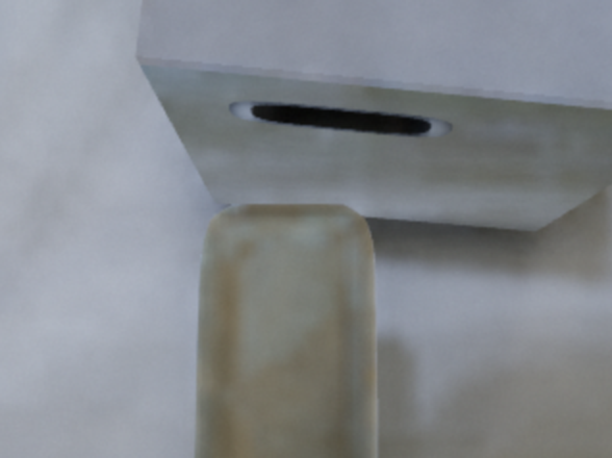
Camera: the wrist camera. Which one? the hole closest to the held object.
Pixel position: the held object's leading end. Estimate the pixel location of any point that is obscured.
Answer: (289, 204)
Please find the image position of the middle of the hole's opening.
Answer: (341, 119)
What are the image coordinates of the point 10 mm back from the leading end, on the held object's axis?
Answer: (287, 324)
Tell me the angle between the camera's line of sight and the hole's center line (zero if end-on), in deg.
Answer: 77
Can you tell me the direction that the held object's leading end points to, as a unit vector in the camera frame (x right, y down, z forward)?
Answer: [0.00, -0.98, 0.17]
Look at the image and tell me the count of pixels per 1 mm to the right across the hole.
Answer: 10.5
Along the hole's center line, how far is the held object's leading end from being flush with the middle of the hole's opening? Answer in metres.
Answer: 0.010 m
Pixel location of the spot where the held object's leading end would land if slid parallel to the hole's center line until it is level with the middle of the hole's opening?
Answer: (300, 89)
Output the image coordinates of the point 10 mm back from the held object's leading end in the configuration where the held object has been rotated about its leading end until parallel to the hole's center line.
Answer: (277, 323)
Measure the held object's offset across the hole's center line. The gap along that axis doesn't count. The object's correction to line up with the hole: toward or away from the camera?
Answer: Away
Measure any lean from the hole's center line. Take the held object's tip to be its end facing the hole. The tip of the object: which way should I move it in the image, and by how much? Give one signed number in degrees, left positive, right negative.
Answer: -5°
